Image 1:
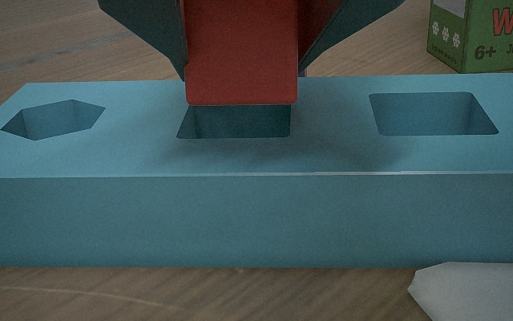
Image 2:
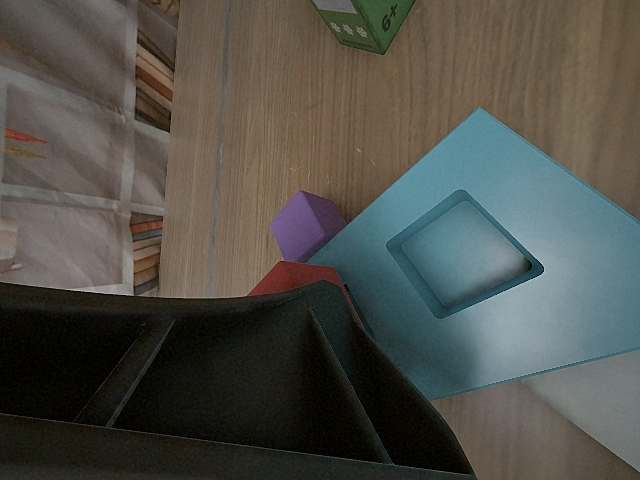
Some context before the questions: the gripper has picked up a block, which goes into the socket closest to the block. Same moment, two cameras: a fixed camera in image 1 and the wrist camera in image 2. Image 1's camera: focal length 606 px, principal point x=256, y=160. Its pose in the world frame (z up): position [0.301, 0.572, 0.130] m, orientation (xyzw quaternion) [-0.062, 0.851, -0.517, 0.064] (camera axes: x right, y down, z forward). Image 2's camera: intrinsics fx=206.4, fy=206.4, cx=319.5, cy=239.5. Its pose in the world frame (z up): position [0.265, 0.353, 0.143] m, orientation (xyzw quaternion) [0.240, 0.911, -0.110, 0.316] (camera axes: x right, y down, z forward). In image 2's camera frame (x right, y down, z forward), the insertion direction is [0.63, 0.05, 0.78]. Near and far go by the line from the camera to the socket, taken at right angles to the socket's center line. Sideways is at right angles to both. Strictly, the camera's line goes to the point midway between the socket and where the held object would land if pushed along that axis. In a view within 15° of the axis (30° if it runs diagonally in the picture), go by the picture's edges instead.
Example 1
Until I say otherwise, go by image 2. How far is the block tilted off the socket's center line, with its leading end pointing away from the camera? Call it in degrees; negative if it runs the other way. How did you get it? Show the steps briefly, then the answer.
If it were straight, the block would be seen about 40° from end-on
It's seen about 41° from end-on
Its rear end leans 41 - 40 = 1° farther from the camera, so its leading end points closer to the camera
Answer: -1

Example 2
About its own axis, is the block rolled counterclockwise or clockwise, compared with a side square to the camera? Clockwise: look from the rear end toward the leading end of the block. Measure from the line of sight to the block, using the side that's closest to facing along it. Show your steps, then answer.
Across its leading end, its midline runs from x=313, y=284 to x=340, y=350
Square to the camera, that would run from x=321, y=279 to x=331, y=352
So it's rolled about 21° counterclockwise
Answer: Counterclockwise

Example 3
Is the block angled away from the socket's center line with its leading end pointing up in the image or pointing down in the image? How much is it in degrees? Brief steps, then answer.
Leading end at x=326, y=314
10 mm back along its center line: x=314, y=315
If it were straight, that would be at x=315, y=318
The difference has a component of 2.8 px up in the image
At about 1.9 px/mm, that's 2.8 / 1.9 = 1.5 mm
Its rear end leans asin(1.5 / 10) = 9° that way, so its leading end points down in the image
Answer: 9 deg down
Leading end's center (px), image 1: x=244, y=94
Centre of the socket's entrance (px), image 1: x=237, y=115
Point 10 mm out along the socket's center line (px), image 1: x=235, y=91
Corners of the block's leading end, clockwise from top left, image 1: x=199, y=84, x=293, y=82, x=297, y=105, x=186, y=107
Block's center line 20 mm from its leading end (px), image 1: x=242, y=43
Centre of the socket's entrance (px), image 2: x=334, y=323
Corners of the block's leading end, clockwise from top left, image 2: x=295, y=299, x=335, y=266, x=368, y=334, x=317, y=363
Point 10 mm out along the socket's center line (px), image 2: x=324, y=328
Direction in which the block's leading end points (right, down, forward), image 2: [0.68, 0.17, 0.72]
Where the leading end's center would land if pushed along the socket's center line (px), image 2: x=332, y=311
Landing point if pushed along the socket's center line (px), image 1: x=244, y=109

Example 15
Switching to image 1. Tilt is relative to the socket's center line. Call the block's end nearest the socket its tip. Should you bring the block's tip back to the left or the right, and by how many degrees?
The right, 2°

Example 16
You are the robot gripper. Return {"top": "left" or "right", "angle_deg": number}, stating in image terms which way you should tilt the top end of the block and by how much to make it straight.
{"top": "left", "angle_deg": 2}

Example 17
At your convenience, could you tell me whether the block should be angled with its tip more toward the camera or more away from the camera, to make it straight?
Away

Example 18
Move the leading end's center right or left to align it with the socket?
Left

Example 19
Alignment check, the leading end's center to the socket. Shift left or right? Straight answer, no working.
Left
